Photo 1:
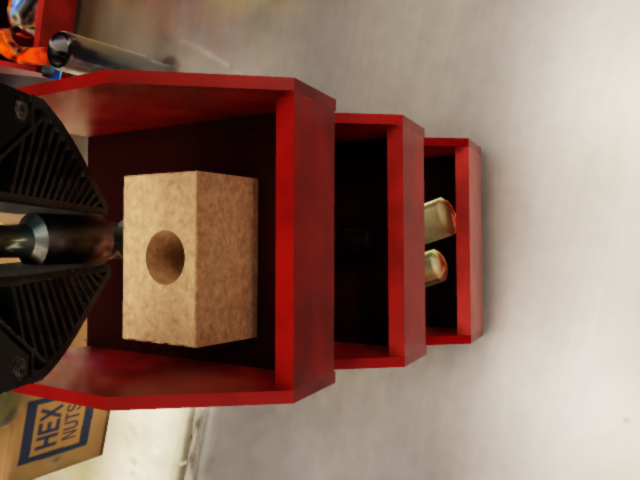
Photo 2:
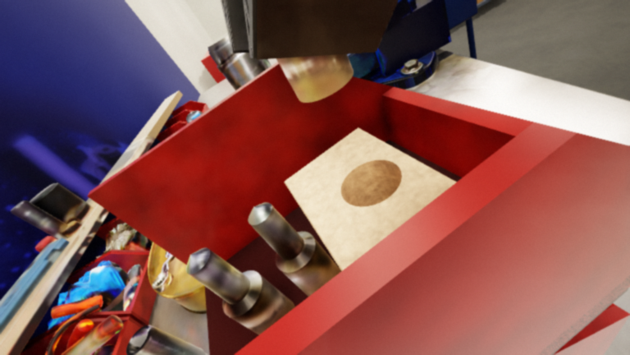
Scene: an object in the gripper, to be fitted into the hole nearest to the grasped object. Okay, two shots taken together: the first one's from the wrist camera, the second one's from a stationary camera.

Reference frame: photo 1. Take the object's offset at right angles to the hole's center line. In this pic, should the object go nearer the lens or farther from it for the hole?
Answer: Farther
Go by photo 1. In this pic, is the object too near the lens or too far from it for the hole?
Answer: Too near
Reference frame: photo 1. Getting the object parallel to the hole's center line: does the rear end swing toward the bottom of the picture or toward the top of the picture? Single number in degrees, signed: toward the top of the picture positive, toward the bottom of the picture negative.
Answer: 1.0
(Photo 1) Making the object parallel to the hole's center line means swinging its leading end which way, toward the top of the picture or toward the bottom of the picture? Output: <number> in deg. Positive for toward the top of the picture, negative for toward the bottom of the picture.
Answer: -1.0
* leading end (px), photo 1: [97, 239]
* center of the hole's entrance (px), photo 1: [164, 257]
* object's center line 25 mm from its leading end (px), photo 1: [20, 240]
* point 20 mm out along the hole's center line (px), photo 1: [117, 258]
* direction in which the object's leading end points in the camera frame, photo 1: [0.54, -0.01, 0.84]
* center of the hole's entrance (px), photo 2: [369, 181]
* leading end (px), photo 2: [325, 84]
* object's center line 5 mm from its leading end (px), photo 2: [316, 65]
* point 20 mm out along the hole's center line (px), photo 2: [342, 127]
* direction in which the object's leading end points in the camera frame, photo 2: [0.44, 0.68, 0.59]
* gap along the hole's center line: 30 mm
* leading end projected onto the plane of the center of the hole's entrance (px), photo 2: [366, 168]
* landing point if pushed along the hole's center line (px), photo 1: [170, 240]
